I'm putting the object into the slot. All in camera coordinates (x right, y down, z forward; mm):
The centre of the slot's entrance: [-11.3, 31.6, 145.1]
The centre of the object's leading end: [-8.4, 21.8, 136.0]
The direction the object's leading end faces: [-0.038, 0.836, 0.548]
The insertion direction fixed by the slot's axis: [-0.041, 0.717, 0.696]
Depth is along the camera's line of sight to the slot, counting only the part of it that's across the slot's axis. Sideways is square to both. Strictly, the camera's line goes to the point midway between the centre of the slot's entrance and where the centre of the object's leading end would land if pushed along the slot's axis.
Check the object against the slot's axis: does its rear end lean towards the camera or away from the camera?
away
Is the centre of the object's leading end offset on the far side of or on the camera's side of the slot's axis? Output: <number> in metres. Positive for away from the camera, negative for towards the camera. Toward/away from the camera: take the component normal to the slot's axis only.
0.0002
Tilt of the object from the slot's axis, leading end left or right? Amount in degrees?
0.6° left
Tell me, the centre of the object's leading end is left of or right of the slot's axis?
right
